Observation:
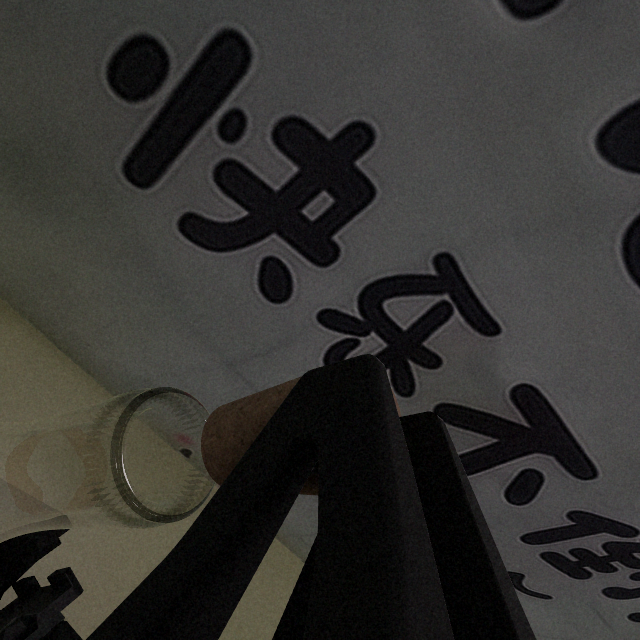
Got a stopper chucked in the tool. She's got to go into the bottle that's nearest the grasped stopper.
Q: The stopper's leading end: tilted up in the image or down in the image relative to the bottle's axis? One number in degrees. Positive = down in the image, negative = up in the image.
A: 0
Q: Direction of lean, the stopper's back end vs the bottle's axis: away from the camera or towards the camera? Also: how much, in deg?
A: 0 deg
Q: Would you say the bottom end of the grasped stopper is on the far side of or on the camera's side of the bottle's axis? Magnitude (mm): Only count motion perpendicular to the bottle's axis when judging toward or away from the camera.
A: 3.7 mm to the far side
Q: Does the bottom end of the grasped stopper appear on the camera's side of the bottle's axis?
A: no
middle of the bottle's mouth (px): (174, 451)
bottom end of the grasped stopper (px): (231, 446)
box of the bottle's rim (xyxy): [127, 399, 214, 506]
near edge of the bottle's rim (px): (127, 459)
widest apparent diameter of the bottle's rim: 107 px
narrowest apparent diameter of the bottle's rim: 86 px
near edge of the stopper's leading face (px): (197, 451)
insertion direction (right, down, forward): [-0.78, 0.24, 0.57]
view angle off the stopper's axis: 43 deg
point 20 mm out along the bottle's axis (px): (241, 440)
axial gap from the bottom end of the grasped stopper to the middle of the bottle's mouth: 13.1 mm
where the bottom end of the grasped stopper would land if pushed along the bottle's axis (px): (188, 452)
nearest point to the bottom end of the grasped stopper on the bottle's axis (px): (216, 444)
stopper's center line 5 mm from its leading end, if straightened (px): (248, 443)
